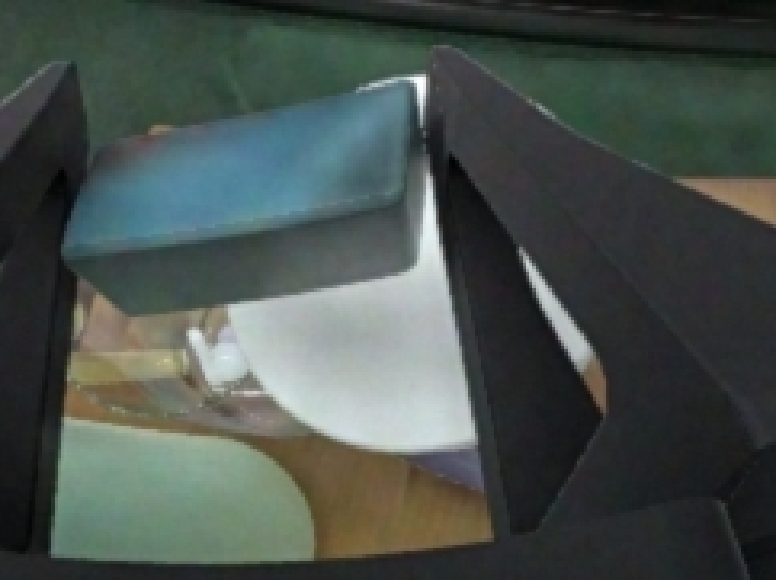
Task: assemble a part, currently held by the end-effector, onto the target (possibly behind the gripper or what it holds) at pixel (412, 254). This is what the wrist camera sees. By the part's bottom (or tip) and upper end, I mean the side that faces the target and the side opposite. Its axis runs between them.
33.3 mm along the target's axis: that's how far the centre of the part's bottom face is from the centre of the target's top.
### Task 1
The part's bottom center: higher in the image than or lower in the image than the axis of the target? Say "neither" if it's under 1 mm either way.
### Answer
Lower
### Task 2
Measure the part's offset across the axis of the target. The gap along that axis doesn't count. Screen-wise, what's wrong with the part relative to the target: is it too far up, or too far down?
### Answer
It's too far down on the screen.
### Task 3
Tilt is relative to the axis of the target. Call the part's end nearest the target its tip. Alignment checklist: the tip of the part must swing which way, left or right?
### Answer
right
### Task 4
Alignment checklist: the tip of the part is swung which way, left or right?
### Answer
left
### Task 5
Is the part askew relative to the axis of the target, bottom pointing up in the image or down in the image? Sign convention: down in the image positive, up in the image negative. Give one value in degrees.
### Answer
7.0
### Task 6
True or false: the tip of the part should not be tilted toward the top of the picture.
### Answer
False
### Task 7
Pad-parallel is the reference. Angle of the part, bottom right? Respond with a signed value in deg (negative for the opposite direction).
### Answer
11.2
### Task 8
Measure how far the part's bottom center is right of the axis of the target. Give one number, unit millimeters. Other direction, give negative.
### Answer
-13.7
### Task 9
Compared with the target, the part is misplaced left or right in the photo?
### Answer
Left
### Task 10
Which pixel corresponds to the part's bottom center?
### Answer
[278, 246]
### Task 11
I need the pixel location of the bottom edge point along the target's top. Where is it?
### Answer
[425, 452]
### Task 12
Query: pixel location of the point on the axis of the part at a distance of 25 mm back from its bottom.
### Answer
[237, 174]
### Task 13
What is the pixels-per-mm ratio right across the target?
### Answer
5.7
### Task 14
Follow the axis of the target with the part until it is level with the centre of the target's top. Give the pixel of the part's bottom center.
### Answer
[336, 286]
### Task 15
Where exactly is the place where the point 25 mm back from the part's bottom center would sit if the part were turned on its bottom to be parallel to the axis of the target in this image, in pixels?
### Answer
[214, 199]
